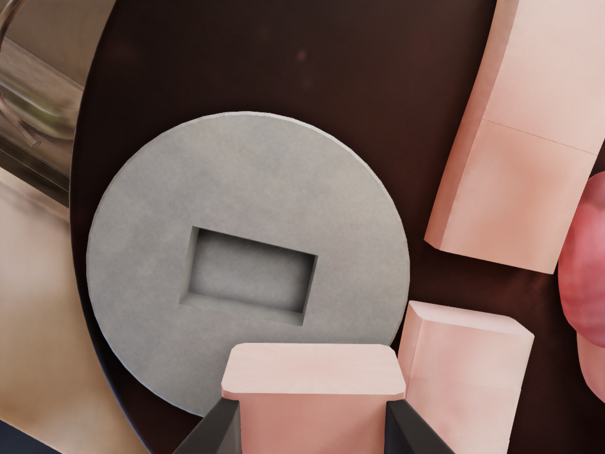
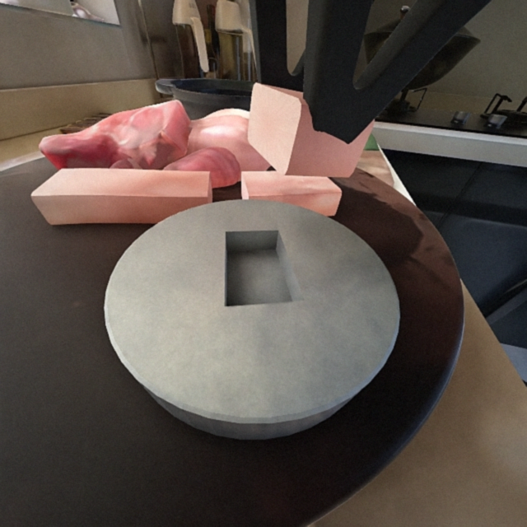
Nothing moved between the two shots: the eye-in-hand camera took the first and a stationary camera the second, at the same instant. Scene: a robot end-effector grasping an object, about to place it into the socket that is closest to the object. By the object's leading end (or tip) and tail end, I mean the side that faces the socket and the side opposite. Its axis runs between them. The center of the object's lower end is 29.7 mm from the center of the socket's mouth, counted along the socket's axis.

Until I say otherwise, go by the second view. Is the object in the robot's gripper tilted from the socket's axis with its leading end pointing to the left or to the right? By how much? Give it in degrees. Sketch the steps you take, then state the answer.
Leading end at [292, 158]
10 mm back along its center line: [299, 128]
If it were straight, that would be at [296, 128]
The difference has a component of 3.1 px to the right
At about 2.91 px/mm, that's 3.1 / 2.91 = 1.1 mm
Its tail end leans asin(1.1 / 10) = 6° that way, so its leading end points to the left
Answer: Left, 6 degrees

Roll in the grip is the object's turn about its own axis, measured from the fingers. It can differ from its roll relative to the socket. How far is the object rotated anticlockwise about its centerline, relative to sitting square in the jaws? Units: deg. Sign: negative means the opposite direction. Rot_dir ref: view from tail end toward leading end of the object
1

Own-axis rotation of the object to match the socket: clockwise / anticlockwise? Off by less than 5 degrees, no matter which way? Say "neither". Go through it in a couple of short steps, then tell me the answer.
Across its leading end, its midline runs from [261, 156] to [319, 160]
Matched to the socket, that would run from [259, 153] to [322, 163]
So it's rolled about 13° anticlockwise
Answer: Clockwise

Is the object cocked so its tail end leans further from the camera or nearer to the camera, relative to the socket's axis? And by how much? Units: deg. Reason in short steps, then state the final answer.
If it were straight, the object would be seen about 73° from end-on
It's seen about 76° from end-on
Its tail end leans 76 - 73 = 3° further from the camera, so its leading end points nearer to the camera
Answer: Further, 3 degrees

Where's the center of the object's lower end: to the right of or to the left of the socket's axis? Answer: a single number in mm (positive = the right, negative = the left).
8.6

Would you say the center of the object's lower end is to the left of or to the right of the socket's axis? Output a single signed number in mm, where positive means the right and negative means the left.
8.6

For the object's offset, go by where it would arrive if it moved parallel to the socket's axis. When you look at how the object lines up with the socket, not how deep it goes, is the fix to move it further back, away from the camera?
No

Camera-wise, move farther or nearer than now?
Nearer
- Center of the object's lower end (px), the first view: [313, 385]
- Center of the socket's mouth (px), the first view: [247, 278]
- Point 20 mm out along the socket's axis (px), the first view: [238, 300]
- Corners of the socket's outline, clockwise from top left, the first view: [191, 225], [319, 252], [301, 328], [178, 303]
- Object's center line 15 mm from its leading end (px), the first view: [313, 428]
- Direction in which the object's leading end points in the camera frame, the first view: [0.01, -0.29, 0.96]
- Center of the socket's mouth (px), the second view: [257, 261]
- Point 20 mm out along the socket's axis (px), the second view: [260, 214]
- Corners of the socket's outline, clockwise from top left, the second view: [223, 231], [280, 230], [304, 300], [224, 306]
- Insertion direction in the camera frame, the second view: [-0.06, 0.73, 0.68]
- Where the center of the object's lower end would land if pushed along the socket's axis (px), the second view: [282, 225]
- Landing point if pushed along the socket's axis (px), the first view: [311, 336]
